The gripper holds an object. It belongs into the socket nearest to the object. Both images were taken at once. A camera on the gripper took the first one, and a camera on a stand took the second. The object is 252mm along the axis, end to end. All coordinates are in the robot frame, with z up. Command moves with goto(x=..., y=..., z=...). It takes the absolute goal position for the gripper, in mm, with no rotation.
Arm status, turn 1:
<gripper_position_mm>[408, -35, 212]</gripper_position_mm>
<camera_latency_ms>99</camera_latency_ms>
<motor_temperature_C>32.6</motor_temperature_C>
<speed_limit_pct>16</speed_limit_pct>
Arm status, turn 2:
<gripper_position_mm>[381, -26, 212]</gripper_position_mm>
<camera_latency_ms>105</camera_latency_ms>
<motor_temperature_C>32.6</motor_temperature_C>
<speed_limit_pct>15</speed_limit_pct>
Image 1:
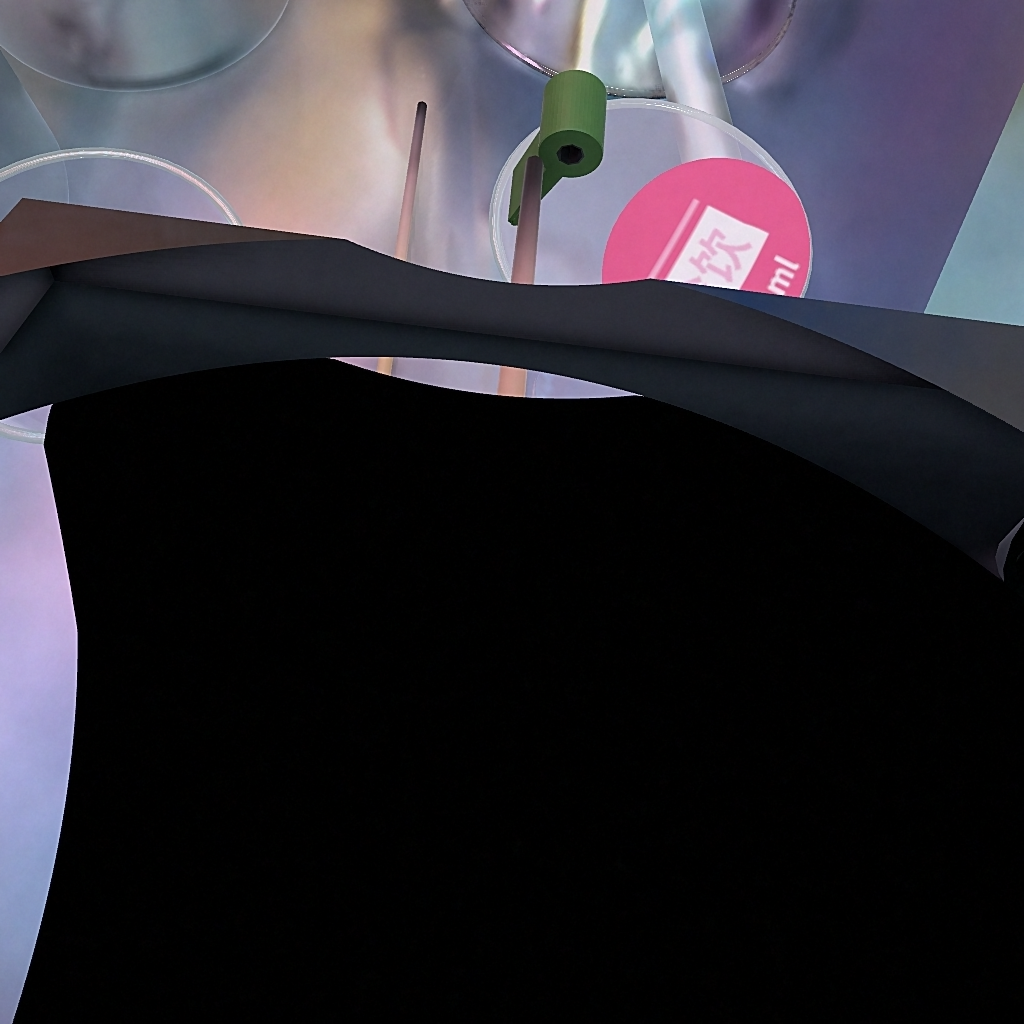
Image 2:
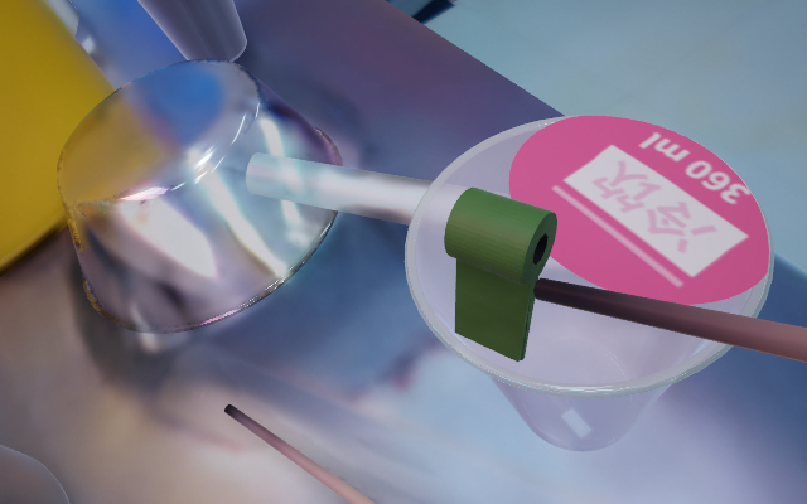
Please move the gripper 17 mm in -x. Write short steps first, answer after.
Now at [381, -26, 212]
Move by [-17, 0, 0]
x: 381 - 17 = 364
y: -26 + 0 = -26
z: 212 + 0 = 212
Final answer: goto(x=364, y=-26, z=212)
